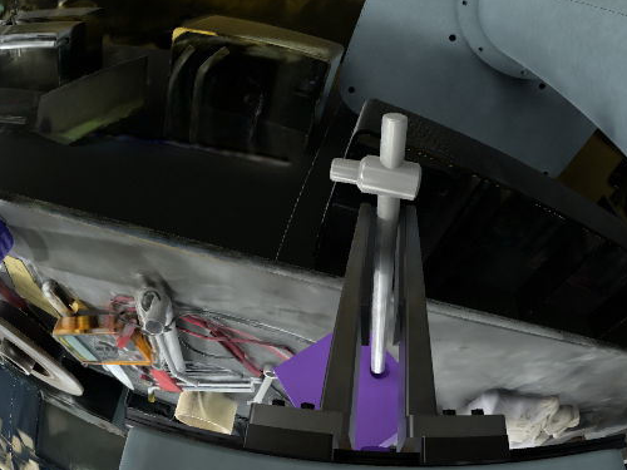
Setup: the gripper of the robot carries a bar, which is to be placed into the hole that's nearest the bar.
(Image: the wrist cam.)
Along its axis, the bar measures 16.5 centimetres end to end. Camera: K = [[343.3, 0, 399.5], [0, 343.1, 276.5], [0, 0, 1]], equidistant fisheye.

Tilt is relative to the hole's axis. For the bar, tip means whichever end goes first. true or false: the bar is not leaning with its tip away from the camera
true
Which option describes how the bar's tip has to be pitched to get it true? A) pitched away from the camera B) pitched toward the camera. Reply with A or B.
A
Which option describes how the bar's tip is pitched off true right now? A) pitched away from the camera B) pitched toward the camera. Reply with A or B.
B
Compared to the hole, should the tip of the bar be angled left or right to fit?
Right.
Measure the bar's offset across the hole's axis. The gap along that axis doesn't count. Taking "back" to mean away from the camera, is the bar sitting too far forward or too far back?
too far forward
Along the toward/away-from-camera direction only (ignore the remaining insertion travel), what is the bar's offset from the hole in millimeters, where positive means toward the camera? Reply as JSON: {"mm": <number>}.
{"mm": 5}
